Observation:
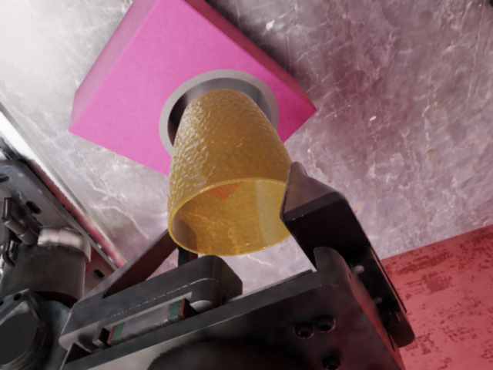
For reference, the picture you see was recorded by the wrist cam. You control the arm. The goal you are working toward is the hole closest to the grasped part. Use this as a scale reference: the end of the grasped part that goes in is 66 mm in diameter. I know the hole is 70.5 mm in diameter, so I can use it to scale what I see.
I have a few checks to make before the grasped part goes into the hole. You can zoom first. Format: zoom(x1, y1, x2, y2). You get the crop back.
zoom(60, 0, 350, 290)
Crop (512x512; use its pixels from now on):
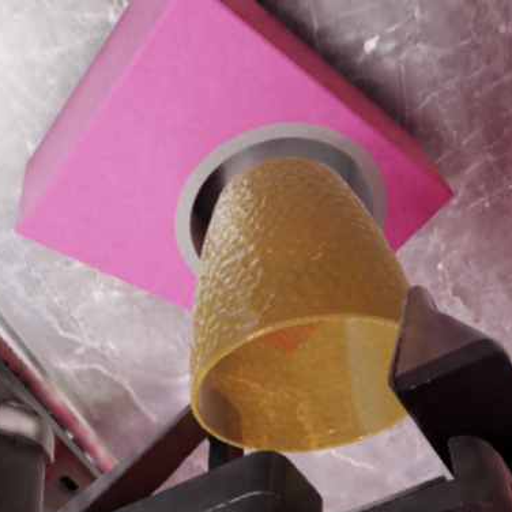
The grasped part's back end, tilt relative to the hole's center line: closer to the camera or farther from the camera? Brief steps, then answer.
Leading end at (284, 211)
50 mm back along its center line: (303, 316)
If it were straight, that would be at (315, 300)
The difference has a component of 12.5 px farther from the camera
At about 2.27 px/mm, that's 12.5 / 2.27 = 5.5 mm
Its back end leans asin(5.5 / 50) = 6° that way, so its leading end points closer to the camera
Answer: Farther
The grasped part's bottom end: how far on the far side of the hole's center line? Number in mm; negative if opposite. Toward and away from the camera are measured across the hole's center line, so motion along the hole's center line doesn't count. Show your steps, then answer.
Leading end at (284, 211), hole at (284, 223)
Gap along the axis ≈ 3.6 mm
Pushed straight in, it lands at (282, 205)
Its miss has a component of 17.5 px closer to the camera
Scale that way ≈ 2.21 px/mm
Offset = 17.5 / 2.21 = 7.9 mm
Answer: -7.9
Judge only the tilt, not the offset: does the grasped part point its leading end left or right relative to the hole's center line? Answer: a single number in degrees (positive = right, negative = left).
6
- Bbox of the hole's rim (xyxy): [190, 138, 373, 294]
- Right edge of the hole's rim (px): (372, 193)
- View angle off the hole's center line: 36 degrees
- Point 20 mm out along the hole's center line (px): (295, 255)
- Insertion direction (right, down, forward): [-0.24, -0.68, 0.69]
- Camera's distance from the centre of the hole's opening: 24.6 cm
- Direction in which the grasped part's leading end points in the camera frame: [-0.16, -0.78, 0.60]
